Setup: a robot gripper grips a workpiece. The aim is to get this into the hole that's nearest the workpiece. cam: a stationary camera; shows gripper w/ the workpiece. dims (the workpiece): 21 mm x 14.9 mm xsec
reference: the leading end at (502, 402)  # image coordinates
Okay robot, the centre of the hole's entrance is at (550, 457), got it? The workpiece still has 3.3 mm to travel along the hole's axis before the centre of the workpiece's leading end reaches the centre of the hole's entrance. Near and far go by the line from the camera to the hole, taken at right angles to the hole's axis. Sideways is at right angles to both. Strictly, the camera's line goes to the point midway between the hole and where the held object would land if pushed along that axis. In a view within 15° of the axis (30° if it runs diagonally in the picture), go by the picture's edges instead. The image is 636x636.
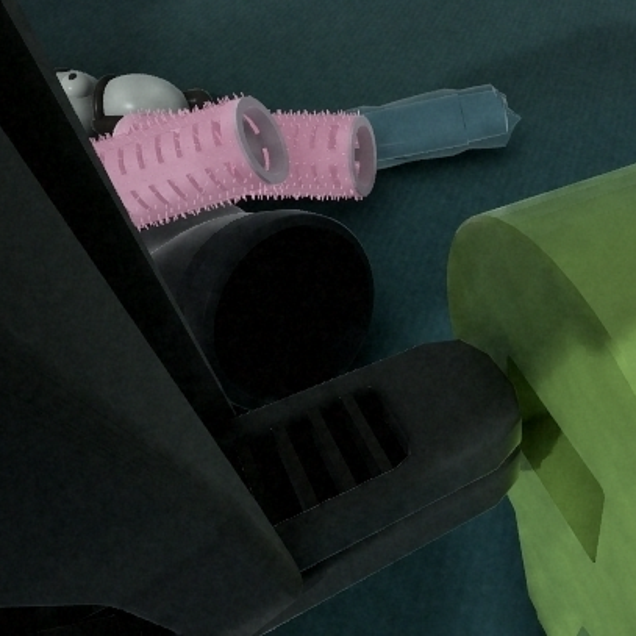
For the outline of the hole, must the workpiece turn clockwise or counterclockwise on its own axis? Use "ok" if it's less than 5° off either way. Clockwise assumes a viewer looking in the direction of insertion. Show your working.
Across its leading end, its midline runs from (478, 371) to (528, 435)
Matched to the hole, that would run from (478, 370) to (528, 437)
So it's rolled about 3° counterclockwise
Final answer: ok
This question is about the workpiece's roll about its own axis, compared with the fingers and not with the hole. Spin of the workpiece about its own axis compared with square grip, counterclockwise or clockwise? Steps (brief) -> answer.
Across its leading end, its midline runs from (478, 371) to (528, 435)
Square in the fingers, that would run from (478, 367) to (527, 439)
So it's rolled about 8° counterclockwise
Final answer: Counterclockwise
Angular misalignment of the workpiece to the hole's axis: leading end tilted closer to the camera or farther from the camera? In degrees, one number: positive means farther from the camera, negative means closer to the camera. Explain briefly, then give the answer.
Leading end at (502, 402)
50 mm back along its center line: (112, 585)
If it were straight, that would be at (118, 577)
The difference has a component of 10.2 px closer to the camera
At about 2.56 px/mm, that's 10.2 / 2.56 = 4.0 mm
Its tail end leans asin(4.0 / 50) = 5° that way, so its leading end points farther from the camera
Final answer: 5
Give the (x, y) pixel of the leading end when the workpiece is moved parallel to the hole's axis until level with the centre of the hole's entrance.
(522, 393)
